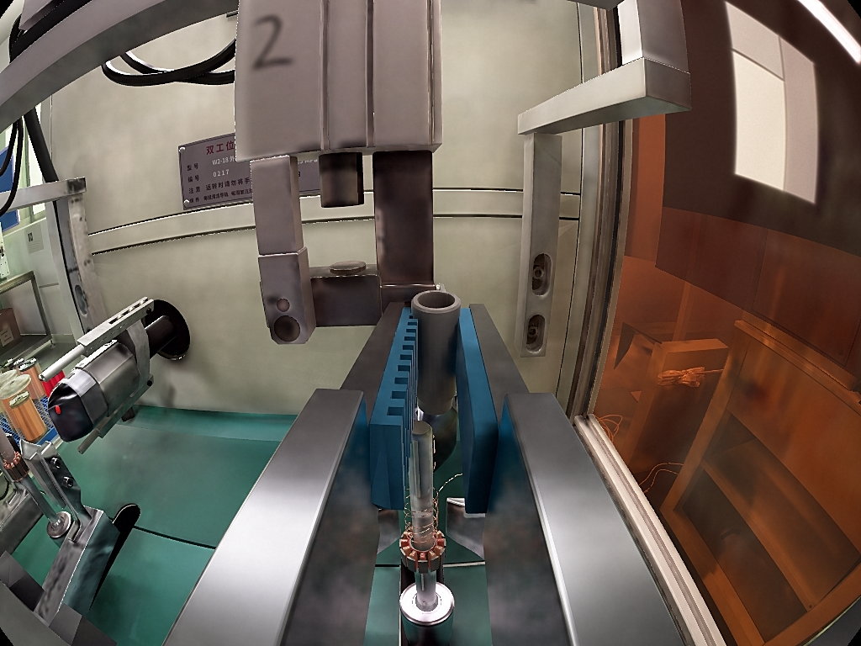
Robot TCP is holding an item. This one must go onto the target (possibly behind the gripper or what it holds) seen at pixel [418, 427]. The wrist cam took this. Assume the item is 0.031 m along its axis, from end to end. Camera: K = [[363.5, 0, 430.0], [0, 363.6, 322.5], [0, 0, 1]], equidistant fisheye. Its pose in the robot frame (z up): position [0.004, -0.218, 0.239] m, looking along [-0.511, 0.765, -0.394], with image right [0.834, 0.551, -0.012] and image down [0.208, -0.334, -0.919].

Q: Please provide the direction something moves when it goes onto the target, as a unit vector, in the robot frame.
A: [0.00, 0.00, -1.00]

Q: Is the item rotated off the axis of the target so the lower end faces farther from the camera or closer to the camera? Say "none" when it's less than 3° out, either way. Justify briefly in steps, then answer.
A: If it were straight, the item would be seen about 54° from end-on
It's seen about 48° from end-on
Its top leans 54 - 48 = 6° closer to the camera, so its lower end points farther from the camera
Answer: farther

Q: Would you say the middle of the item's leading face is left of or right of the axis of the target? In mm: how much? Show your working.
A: Lower end at (434, 403), target at (418, 427)
Gap along the axis ≈ 6.9 mm
Pushed straight on, it lands at (435, 423)
Its miss has a component of 16.5 px right
Scale that way ≈ 3.64 px/mm
Offset = 16.5 / 3.64 = 4.5 mm
Answer: right, 4.5 mm

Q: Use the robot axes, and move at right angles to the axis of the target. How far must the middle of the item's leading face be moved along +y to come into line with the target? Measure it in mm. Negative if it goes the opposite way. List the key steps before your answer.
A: Move right ≈ -4.5 mm, along [0.82, 0.57, 0.00]
Move farther from the camera ≈ -1.5 mm, along [-0.57, 0.82, 0.00]
y: -4.5 × 0.57 + -1.5 × 0.82 = -3.8 mm
Answer: -3.8

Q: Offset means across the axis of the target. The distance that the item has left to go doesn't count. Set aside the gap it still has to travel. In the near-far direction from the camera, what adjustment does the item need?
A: Move it nearer the camera.

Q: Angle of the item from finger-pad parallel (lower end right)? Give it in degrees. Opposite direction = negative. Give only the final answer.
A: 0

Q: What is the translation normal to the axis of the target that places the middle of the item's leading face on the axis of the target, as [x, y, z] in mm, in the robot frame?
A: [-2.9, -3.8, 0.0]

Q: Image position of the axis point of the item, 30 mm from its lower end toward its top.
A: (436, 301)

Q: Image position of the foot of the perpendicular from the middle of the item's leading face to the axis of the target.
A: (417, 406)
